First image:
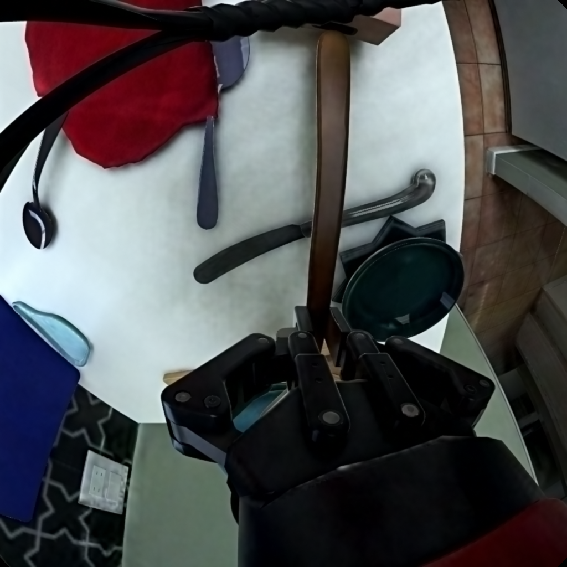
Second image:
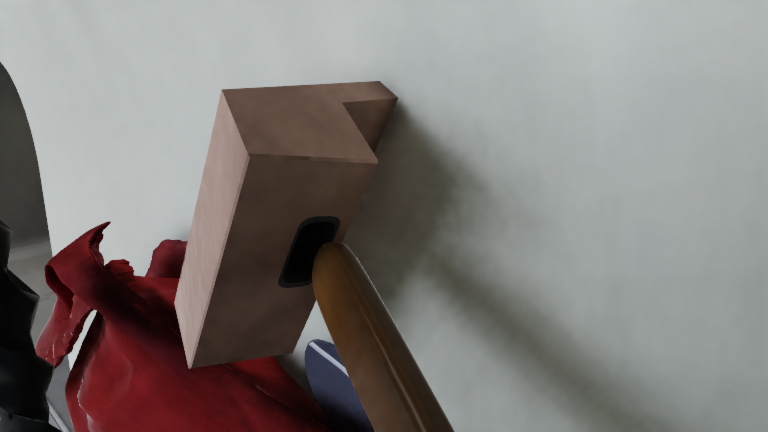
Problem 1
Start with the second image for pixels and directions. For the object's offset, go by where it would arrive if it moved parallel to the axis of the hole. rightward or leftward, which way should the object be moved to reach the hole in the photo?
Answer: leftward

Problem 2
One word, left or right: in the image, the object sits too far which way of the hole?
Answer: right

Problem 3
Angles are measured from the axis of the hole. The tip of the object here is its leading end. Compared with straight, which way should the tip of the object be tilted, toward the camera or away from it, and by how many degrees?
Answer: Toward the camera, 4°

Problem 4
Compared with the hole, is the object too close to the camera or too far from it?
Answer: Too far
